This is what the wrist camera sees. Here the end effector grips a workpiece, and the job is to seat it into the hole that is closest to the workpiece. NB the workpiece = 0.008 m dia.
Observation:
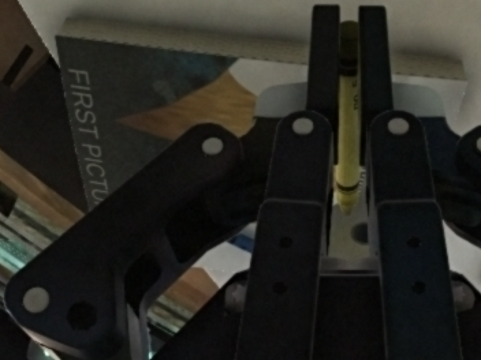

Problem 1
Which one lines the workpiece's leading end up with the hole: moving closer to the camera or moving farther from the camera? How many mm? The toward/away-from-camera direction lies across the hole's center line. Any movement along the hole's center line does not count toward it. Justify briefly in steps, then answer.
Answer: Leading end at [347, 213], hole at [365, 233]
Gap along the axis ≈ 3.0 mm
Pushed straight in, it lands at [346, 218]
Its miss has a component of 14.4 px farther from the camera
Scale that way ≈ 2.1 px/mm
Offset = 14.4 / 2.1 = 6.9 mm
So: closer, 6.9 mm

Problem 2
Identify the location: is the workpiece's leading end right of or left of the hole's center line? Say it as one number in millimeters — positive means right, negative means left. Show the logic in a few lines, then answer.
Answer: Leading end at [347, 213], hole at [365, 233]
Gap along the axis ≈ 3.0 mm
Pushed straight in, it lands at [346, 218]
Its miss has a component of 19.0 px left
Scale that way ≈ 2.72 px/mm
Offset = 19.0 / 2.72 = 7.0 mm
So: -7.0

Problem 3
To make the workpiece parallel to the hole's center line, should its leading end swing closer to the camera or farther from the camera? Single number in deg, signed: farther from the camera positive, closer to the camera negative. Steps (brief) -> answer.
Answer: Leading end at [347, 213]
50 mm back along its center line: [348, 127]
If it were straight, that would be at [349, 113]
The difference has a component of 13.4 px closer to the camera
At about 2.15 px/mm, that's 13.4 / 2.15 = 6.2 mm
Its rear end leans asin(6.2 / 50) = 7° that way, so its leading end points farther from the camera
So: -7

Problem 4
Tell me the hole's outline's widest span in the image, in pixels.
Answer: 24 px

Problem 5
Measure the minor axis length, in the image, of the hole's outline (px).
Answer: 19 px

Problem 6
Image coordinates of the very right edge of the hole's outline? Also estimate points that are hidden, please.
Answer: [377, 233]

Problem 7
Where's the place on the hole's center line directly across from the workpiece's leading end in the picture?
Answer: [365, 228]
